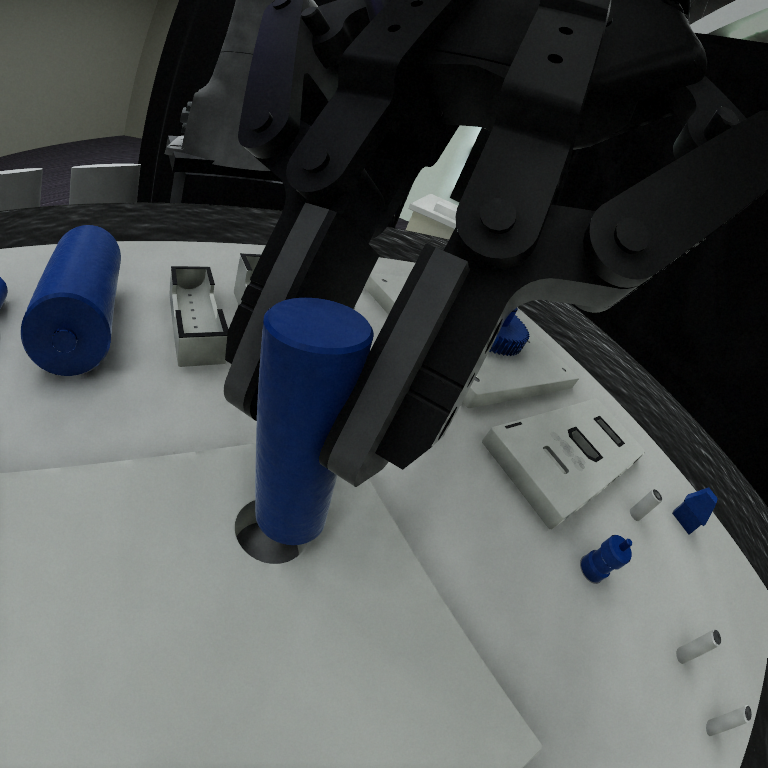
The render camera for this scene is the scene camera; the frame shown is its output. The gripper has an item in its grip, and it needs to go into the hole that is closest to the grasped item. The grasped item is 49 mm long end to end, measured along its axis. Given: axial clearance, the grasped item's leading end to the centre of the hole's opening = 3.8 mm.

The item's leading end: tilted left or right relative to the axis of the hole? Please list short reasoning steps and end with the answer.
Leading end at (290, 515)
30 mm back along its center line: (303, 417)
If it were straight, that would be at (321, 428)
The difference has a component of 19.9 px left
At about 5.95 px/mm, that's 19.9 / 5.95 = 3.3 mm
Its tail end leans asin(3.3 / 30) = 6° that way, so its leading end points right
Answer: right
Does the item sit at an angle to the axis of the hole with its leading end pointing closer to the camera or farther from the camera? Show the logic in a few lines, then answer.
If it were straight, the item would be seen about 31° from end-on
It's seen about 33° from end-on
Its tail end leans 33 - 31 = 2° farther from the camera, so its leading end points closer to the camera
Answer: closer
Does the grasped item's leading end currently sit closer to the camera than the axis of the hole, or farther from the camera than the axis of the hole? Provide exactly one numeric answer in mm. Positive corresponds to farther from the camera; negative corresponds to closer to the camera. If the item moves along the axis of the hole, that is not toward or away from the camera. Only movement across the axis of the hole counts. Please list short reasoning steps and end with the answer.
Leading end at (290, 515), hole at (272, 529)
Gap along the axis ≈ 3.8 mm
Pushed straight in, it lands at (288, 523)
Its miss has a component of 10.4 px farther from the camera
Scale that way ≈ 3.71 px/mm
Offset = 10.4 / 3.71 = 2.8 mm
Answer: 2.8
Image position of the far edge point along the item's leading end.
(298, 489)
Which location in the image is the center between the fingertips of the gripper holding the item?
(324, 400)
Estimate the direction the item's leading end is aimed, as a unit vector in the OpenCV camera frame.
[-0.24, 0.79, 0.56]
